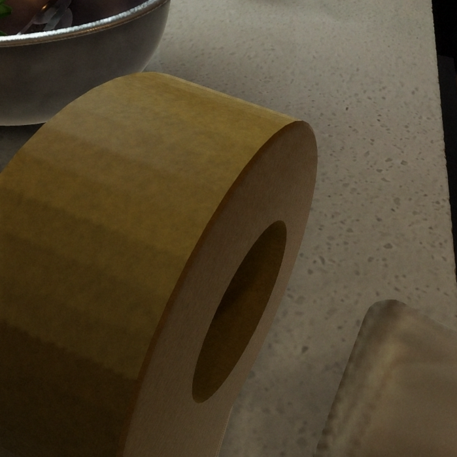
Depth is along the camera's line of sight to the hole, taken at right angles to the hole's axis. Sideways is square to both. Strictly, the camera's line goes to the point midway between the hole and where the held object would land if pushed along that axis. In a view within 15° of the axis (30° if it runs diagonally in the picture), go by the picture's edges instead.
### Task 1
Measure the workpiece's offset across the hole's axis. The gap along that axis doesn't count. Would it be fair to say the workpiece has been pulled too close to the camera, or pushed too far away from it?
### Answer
pulled
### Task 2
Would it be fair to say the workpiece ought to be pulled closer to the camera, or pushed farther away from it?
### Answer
pushed
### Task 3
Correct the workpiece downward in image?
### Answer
No
